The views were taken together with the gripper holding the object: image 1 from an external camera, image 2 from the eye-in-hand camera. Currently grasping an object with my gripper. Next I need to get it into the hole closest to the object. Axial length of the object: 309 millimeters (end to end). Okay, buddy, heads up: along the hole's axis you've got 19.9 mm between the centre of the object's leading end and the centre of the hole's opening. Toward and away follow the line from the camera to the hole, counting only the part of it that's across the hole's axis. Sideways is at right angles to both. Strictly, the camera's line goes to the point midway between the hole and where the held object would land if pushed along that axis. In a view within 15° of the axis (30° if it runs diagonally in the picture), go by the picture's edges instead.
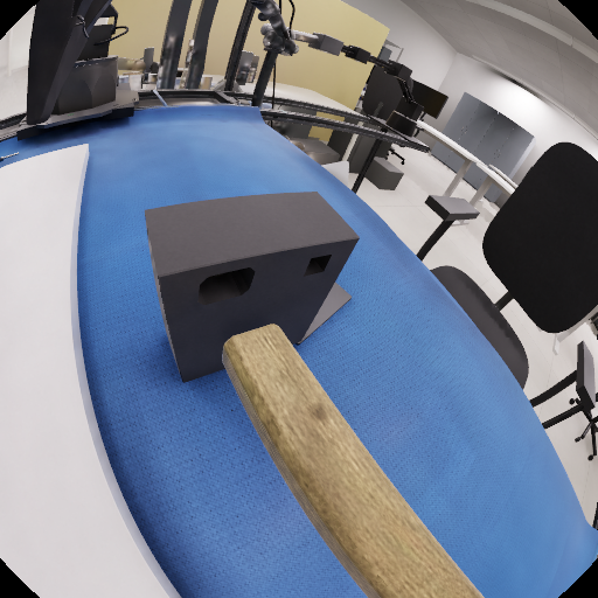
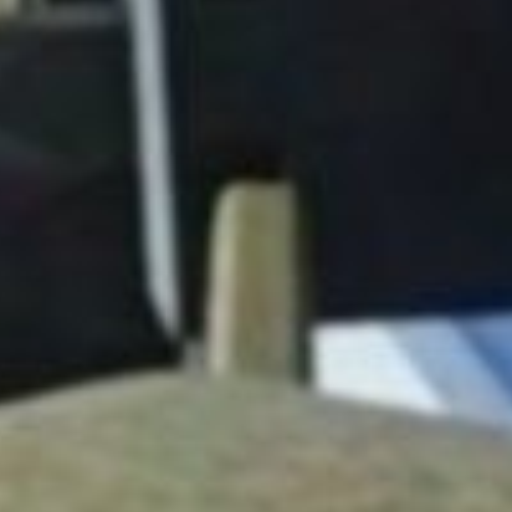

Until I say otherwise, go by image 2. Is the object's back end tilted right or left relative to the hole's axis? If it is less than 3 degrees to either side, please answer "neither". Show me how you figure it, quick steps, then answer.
Leading end at [267, 240]
50 mm back along its center line: [267, 340]
If it were straight, that would be at [325, 336]
The difference has a component of 52.0 px left
At about 8.26 px/mm, that's 52.0 / 8.26 = 6.3 mm
Its back end leans asin(6.3 / 50) = 7° that way, so its leading end points right
Answer: left

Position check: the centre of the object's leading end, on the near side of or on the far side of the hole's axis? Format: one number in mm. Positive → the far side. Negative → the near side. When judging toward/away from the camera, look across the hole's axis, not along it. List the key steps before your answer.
Image 2: leading end at [267, 240], hole at [246, 202]
Image 1: leading end at [249, 341], hole at [226, 286]
Let g be the gap along the axis, d the offset away from image 2's camera, and s the offset to the right in image 2
s ≈ -0.3 mm
In image 2 it looks 5.9 mm out along the axis: 0.26 g + 0.97 d = 5.9
In image 1 it looks 16.2 mm out along the axis: 0.81 g + 0.08 d + 0.57 s = 16.2
Solving: g = 20.1 mm, d = 0.7 mm
Answer: 0.7
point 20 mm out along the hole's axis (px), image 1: [252, 340]
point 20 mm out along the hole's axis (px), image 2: [265, 234]
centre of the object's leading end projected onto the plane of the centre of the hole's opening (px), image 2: [247, 207]
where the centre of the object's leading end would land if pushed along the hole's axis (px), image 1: [223, 287]
